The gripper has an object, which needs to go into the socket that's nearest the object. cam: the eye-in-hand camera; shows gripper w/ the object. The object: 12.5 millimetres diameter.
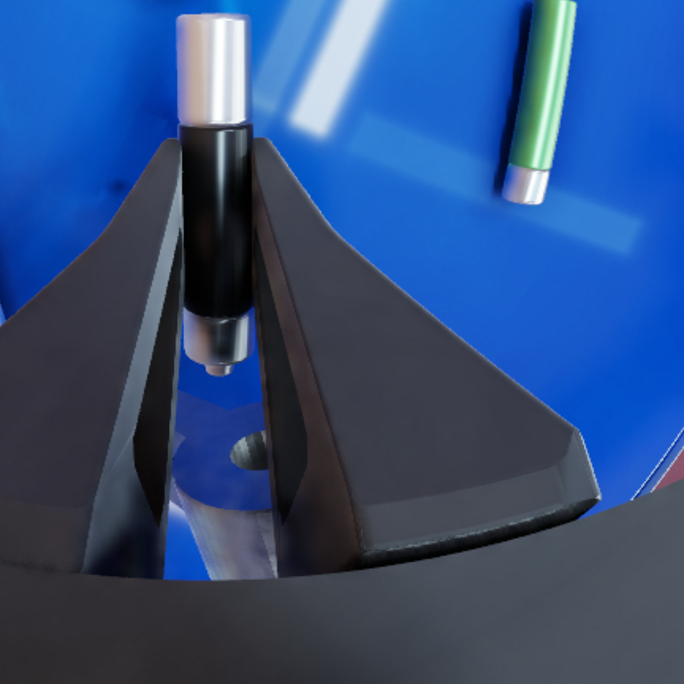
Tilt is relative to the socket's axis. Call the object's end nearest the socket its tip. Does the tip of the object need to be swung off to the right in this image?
Yes.
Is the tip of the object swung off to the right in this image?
No.
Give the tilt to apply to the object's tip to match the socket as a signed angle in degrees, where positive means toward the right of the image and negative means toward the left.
+12°
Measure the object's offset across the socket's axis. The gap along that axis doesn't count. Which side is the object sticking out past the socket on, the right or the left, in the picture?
left
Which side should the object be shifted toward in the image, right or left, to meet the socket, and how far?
Right, 4.1 mm
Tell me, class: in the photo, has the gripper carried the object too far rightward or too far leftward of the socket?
It has carried it too far leftward.
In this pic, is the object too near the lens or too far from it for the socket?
Too near
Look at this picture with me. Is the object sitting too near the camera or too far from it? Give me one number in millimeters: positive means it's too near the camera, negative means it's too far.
+1.1 mm
